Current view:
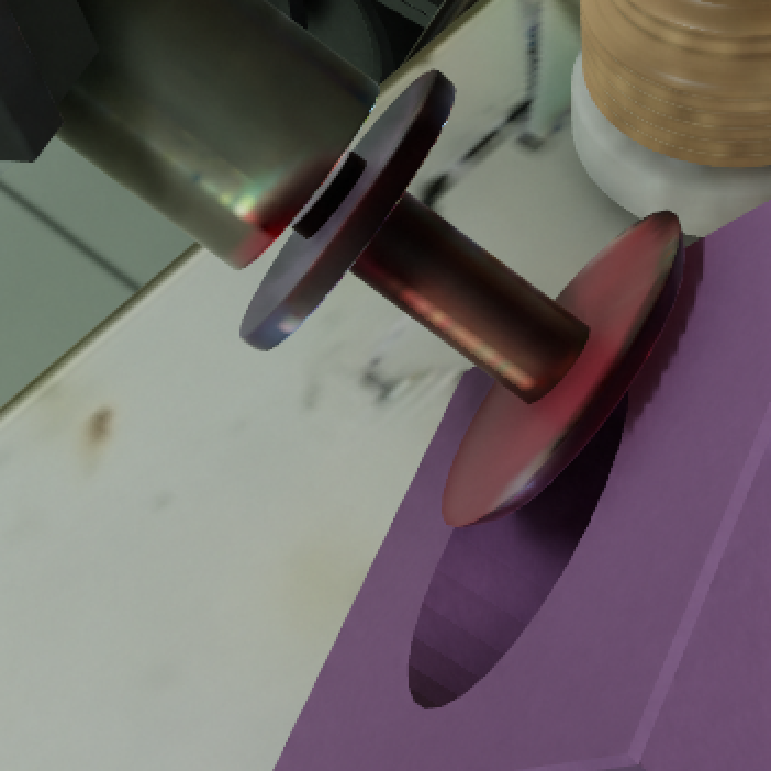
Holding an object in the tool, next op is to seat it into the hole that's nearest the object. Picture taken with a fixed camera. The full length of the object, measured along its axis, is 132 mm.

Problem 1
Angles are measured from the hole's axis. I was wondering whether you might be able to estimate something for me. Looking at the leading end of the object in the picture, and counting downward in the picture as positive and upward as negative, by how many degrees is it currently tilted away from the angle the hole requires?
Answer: +5°
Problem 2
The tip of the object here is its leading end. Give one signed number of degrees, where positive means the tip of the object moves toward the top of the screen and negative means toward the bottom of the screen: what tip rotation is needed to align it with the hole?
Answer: 5
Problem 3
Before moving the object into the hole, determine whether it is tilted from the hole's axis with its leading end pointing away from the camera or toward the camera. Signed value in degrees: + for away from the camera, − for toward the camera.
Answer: -2
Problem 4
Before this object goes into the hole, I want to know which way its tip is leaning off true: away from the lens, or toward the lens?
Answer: Toward the lens
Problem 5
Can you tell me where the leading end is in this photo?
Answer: [579, 381]
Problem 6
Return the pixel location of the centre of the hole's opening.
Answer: [515, 527]
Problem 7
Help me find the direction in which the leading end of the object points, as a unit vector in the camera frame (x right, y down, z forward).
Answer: [0.80, 0.60, -0.02]
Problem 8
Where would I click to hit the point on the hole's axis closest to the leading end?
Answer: [494, 515]
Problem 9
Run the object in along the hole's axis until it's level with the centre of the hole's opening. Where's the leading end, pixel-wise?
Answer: [600, 394]
